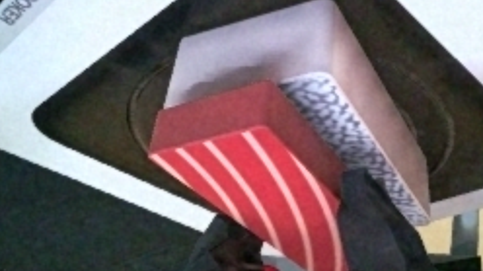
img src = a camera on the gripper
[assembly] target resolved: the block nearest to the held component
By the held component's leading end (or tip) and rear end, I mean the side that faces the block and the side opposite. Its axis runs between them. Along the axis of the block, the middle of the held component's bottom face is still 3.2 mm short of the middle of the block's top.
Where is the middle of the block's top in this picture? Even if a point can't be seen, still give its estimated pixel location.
(315, 177)
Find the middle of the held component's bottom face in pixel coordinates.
(304, 184)
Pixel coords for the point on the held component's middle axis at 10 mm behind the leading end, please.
(302, 225)
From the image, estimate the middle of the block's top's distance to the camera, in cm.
13.0 cm
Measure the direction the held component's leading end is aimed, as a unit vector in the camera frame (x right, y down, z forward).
[0.05, -0.81, 0.59]
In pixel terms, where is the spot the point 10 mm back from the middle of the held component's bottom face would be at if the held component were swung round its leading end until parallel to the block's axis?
(302, 225)
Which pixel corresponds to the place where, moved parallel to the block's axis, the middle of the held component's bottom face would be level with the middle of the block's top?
(305, 171)
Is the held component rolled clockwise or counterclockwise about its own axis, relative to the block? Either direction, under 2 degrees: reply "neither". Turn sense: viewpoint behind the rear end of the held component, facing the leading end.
neither
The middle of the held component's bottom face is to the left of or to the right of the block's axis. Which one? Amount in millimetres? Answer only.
Left, 2.4 mm
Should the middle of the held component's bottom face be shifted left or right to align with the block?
Right
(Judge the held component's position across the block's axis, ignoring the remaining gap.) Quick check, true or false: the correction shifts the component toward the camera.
False
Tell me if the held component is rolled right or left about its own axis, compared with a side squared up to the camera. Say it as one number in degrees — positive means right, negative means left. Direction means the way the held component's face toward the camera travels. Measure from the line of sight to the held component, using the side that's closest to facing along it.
-28
